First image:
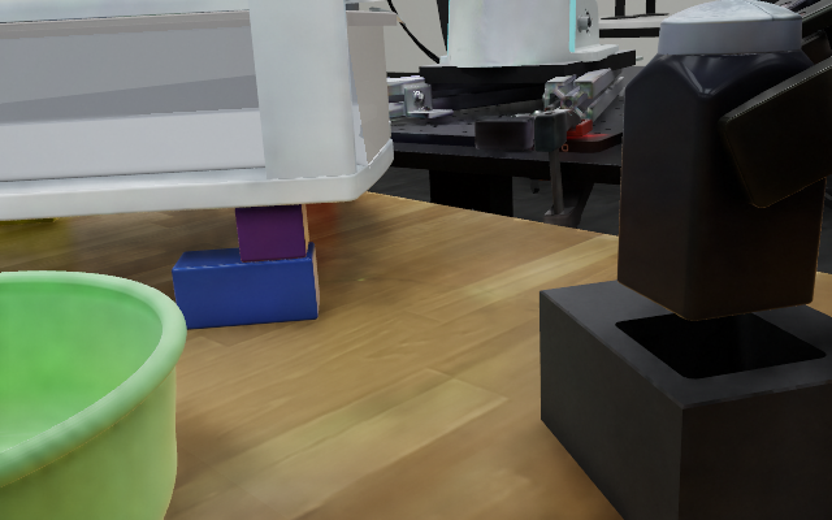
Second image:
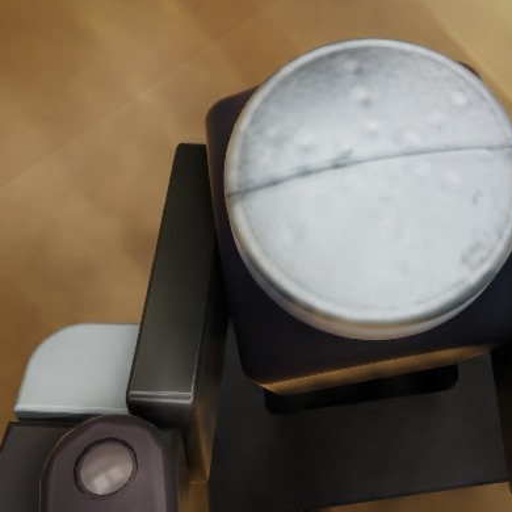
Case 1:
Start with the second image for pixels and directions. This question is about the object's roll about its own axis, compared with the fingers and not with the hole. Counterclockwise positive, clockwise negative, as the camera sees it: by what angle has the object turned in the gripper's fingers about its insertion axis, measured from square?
13°
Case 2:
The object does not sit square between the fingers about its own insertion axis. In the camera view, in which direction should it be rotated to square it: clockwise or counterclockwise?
Clockwise
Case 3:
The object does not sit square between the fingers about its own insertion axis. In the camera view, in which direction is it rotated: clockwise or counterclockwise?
Counterclockwise
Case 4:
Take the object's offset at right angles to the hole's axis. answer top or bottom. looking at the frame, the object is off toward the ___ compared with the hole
top
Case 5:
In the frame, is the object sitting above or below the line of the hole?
Above
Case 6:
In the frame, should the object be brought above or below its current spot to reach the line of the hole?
Below
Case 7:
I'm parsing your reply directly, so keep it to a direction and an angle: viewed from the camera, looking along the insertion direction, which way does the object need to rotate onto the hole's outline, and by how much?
clockwise 3°
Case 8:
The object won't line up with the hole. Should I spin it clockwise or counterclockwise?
Spin it 3° clockwise.
